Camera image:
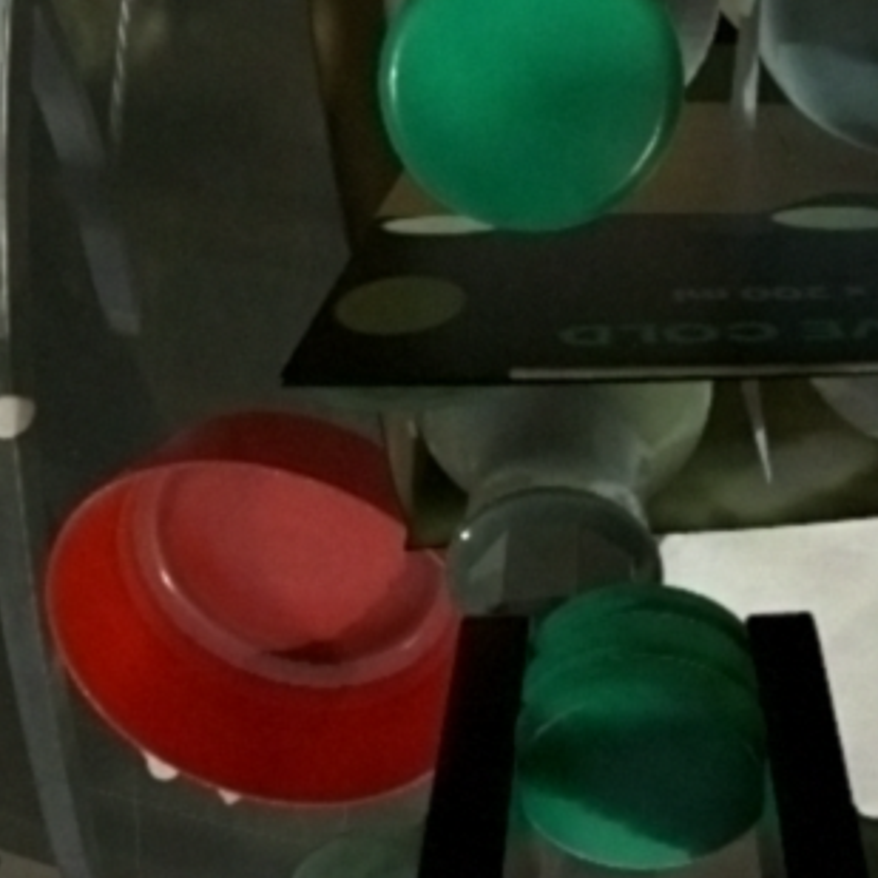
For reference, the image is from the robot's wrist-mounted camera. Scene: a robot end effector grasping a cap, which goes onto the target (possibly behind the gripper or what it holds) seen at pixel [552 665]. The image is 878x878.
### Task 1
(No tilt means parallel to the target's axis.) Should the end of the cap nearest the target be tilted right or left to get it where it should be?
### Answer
left
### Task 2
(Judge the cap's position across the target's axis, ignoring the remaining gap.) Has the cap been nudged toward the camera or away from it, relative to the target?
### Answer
Toward it
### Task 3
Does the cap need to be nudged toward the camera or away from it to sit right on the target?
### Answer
Away from it
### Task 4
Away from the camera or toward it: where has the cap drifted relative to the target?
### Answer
Toward it
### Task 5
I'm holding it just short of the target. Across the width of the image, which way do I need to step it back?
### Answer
To the left.
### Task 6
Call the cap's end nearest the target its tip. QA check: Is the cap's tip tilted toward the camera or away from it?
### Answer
The tip is tilted 4° away from the camera.
